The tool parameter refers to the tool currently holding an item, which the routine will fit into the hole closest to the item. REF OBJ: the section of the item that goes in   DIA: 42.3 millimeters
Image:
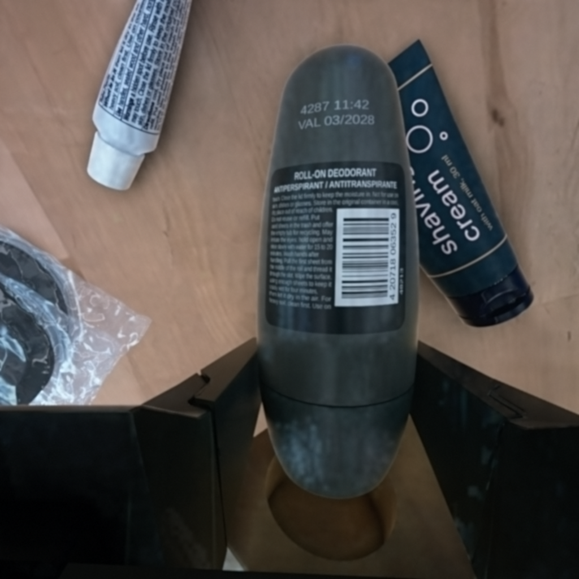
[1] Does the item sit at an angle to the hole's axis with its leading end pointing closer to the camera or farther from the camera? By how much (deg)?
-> 12° closer

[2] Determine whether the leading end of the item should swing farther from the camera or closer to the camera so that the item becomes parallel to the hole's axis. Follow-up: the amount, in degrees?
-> 12° farther

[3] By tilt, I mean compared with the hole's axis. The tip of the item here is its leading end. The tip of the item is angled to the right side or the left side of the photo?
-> It is angled to the right side.

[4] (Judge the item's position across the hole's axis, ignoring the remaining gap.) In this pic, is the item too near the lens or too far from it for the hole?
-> Too near

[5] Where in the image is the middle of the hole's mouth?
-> (330, 485)

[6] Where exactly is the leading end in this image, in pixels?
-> (332, 461)

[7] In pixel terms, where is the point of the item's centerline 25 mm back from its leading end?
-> (333, 384)

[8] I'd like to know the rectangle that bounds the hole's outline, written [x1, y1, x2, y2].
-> [265, 432, 396, 560]

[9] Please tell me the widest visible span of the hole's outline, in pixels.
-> 140

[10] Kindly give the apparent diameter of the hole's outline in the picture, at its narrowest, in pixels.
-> 117

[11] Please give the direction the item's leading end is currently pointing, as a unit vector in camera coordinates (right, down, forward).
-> [0.01, 0.99, 0.16]

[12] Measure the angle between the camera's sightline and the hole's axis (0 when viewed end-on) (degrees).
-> 37

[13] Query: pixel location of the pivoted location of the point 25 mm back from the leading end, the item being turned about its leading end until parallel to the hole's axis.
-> (344, 397)

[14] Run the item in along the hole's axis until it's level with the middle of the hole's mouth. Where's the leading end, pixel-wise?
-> (326, 494)
